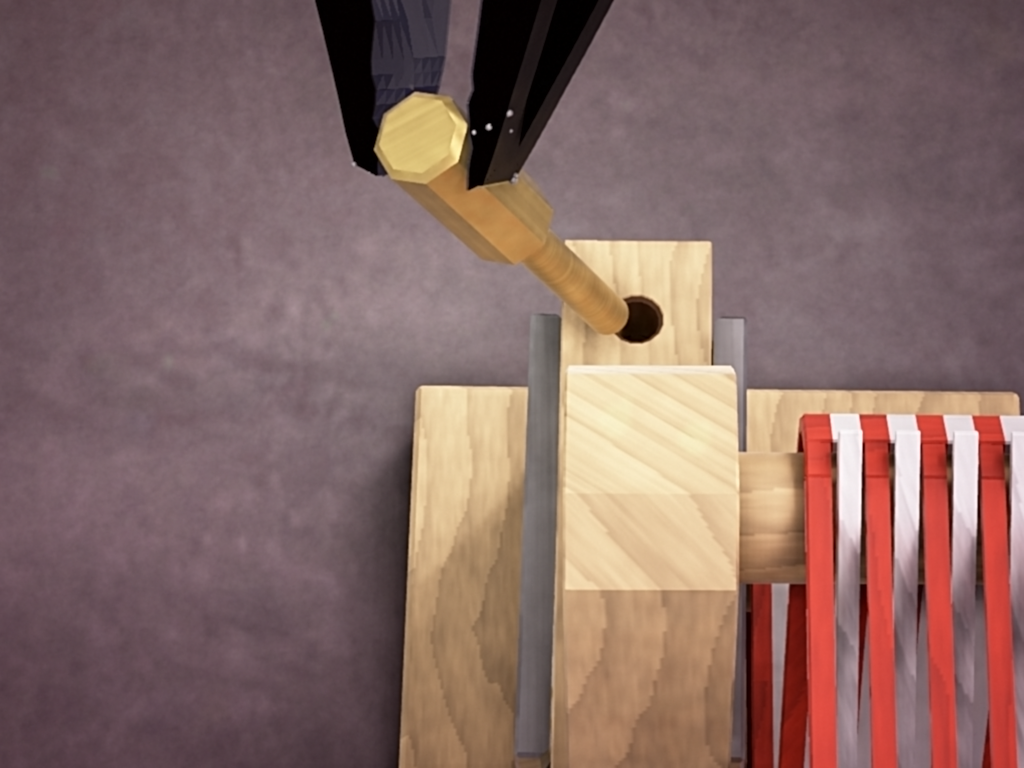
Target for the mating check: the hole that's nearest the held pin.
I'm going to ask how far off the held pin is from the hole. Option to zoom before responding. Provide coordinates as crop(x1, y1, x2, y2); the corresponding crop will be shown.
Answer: crop(520, 250, 700, 430)
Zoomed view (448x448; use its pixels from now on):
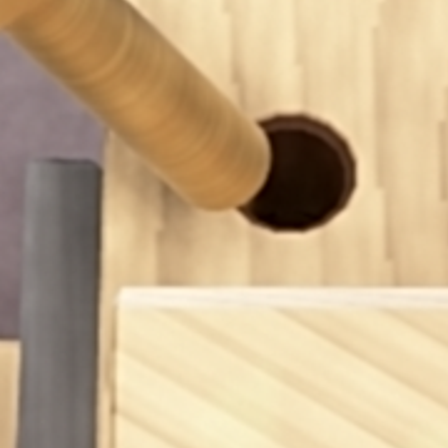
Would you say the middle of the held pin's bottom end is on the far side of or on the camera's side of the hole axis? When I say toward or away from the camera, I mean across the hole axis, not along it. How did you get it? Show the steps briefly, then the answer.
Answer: Leading end at [228, 169], hole at [289, 172]
Gap along the axis ≈ 4.1 mm
Pushed straight in, it lands at [228, 200]
Its miss has a component of 26.7 px towards the camera
Scale that way ≈ 15.39 px/mm
Offset = 26.7 / 15.39 = 1.7 mm
Answer: Camera's side
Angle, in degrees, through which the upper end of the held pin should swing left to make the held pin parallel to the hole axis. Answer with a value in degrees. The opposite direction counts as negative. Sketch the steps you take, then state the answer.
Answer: Leading end at [228, 169]
20 mm back along its center line: [115, 62]
If it were straight, that would be at [225, 11]
The difference has a component of 110.5 px left
At about 17.97 px/mm, that's 110.5 / 17.97 = 6.1 mm
Its upper end leans asin(6.1 / 20) = 18° that way, so its leading end points right
Answer: -18
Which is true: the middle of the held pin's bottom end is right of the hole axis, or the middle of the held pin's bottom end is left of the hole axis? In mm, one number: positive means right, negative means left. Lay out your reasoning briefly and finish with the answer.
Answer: Leading end at [228, 169], hole at [289, 172]
Gap along the axis ≈ 4.1 mm
Pushed straight in, it lands at [228, 200]
Its miss has a component of 61.4 px left
Scale that way ≈ 17.12 px/mm
Offset = 61.4 / 17.12 = 3.6 mm
Answer: -3.6
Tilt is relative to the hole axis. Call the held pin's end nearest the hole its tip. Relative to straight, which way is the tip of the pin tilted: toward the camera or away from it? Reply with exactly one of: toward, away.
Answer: away
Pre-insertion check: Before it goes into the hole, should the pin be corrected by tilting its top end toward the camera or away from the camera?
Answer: Its top end should be tilted 8° away from the camera.
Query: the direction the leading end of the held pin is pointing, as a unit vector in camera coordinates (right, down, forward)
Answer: [0.34, 0.28, 0.90]
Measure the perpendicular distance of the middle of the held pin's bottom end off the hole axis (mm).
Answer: 4.0 mm
